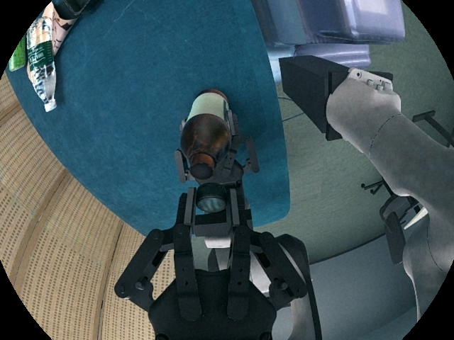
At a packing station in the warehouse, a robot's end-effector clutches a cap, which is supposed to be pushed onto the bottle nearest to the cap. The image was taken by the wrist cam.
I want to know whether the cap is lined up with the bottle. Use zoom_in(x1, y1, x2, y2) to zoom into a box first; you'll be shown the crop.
zoom_in(160, 140, 260, 240)
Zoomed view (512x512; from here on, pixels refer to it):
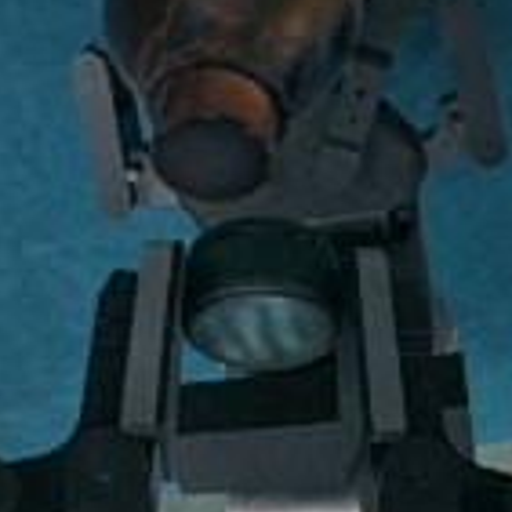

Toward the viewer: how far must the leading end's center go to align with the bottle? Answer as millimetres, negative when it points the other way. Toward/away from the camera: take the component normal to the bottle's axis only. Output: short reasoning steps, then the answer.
Leading end at (262, 264), bottle at (210, 160)
Gap along the axis ≈ 23.5 mm
Pushed straight on, it lands at (266, 175)
Its miss has a component of 10.3 px away from the viewer
Scale that way ≈ 3.47 px/mm
Offset = 10.3 / 3.47 = 3.0 mm
Answer: 3.0

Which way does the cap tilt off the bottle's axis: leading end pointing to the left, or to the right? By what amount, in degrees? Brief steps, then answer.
Leading end at (262, 264)
10 mm back along its center line: (261, 308)
If it were straight, that would be at (260, 307)
The difference has a component of 1.3 px to the right
At about 5.54 px/mm, that's 1.3 / 5.54 = 0.2 mm
Its tail end leans asin(0.2 / 10) = 1° that way, so its leading end points to the left
Answer: 1 deg left

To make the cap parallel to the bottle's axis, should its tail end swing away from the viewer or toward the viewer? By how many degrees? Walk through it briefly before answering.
If it were straight, the cap would be seen about 51° from end-on
It's seen about 53° from end-on
Its tail end leans 53 - 51 = 2° away from the viewer, so its leading end points toward the viewer
Answer: 2 deg toward
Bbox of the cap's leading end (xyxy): [186, 215, 338, 307]
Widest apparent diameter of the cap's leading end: 152 px
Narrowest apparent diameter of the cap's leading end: 92 px
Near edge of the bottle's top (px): (213, 113)
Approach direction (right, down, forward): [-0.02, -0.69, 0.73]
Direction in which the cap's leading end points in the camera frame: [-0.04, -0.71, 0.70]
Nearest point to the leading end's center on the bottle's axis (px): (200, 249)
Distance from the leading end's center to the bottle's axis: 12.1 mm
